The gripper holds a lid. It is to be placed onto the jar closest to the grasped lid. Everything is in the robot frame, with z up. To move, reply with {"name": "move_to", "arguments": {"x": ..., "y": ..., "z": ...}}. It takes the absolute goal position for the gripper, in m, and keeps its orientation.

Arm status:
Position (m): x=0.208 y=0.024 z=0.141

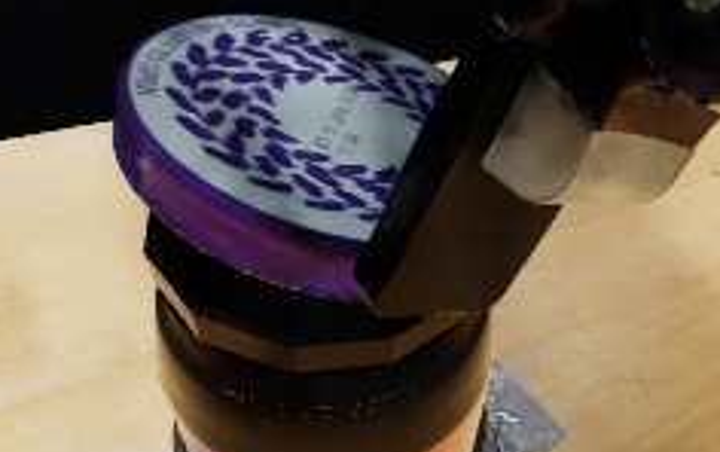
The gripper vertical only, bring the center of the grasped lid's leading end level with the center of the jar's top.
{"name": "move_to", "arguments": {"x": 0.208, "y": 0.024, "z": 0.131}}
